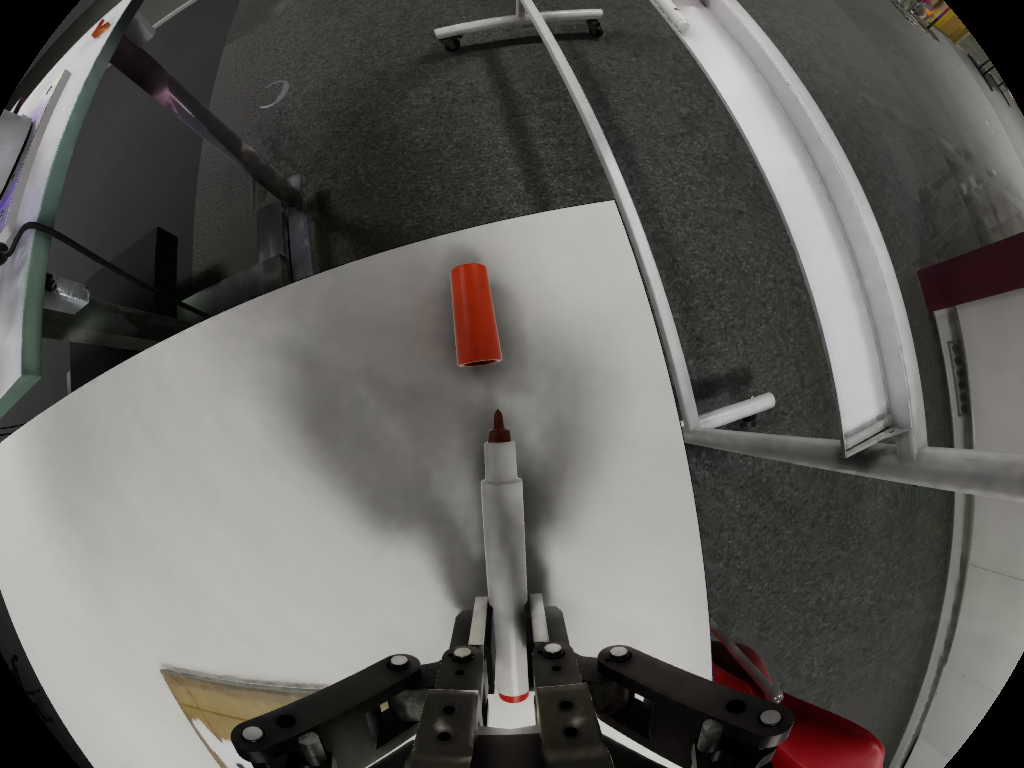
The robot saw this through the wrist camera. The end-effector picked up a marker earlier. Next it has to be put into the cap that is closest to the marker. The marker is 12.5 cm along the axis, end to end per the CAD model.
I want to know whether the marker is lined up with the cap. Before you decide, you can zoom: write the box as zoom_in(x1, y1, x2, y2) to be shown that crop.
zoom_in(410, 330, 590, 510)
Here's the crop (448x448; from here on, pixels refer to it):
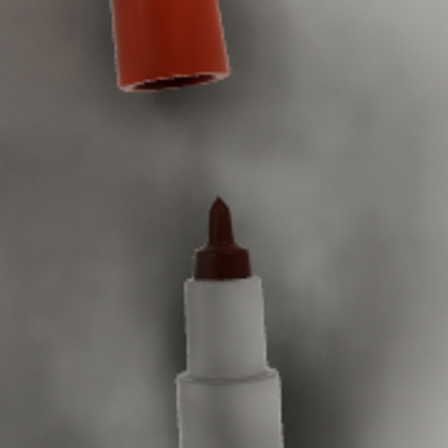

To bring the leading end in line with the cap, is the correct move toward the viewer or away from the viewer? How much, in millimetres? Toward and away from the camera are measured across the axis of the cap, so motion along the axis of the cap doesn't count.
Hard to tell from this view: probably between 6.0 mm toward and 7.0 mm away. I'd look again from closer, or from another side.

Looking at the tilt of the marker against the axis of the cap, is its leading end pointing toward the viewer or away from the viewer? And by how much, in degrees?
0 deg

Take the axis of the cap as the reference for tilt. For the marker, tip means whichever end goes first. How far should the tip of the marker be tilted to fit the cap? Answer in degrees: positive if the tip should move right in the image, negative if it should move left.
-5°

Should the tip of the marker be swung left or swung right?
It should be swung left.

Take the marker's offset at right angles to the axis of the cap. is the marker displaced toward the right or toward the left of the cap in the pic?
toward the right

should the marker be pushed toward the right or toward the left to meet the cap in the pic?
toward the left
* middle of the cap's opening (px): (174, 82)
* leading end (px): (218, 195)
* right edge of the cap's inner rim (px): (215, 77)
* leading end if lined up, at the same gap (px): (190, 198)
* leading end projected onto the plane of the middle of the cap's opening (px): (202, 78)
